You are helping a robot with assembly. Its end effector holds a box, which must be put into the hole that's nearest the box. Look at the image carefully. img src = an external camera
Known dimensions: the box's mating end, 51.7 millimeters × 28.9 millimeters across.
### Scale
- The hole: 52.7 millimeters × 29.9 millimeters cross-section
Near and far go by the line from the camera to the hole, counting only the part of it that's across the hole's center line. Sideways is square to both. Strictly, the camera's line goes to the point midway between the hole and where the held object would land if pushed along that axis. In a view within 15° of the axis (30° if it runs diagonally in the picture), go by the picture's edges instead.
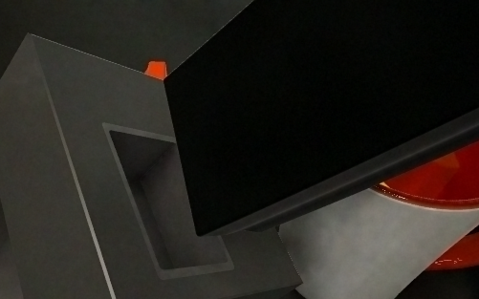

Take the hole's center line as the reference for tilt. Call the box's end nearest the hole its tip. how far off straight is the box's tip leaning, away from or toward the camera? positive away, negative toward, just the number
+12°

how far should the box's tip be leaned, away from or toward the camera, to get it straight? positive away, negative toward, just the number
-12°

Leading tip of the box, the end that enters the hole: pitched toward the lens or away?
Away

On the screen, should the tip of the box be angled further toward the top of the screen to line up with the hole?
No

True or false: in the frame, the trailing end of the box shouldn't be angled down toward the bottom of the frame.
True

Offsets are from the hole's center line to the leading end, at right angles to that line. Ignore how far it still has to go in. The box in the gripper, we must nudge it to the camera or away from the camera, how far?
To the camera, 3.2 mm.

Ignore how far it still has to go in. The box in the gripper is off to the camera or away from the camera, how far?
Away from the camera, 3.2 mm.

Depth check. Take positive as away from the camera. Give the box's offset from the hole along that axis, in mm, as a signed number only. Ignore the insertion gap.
+3.2
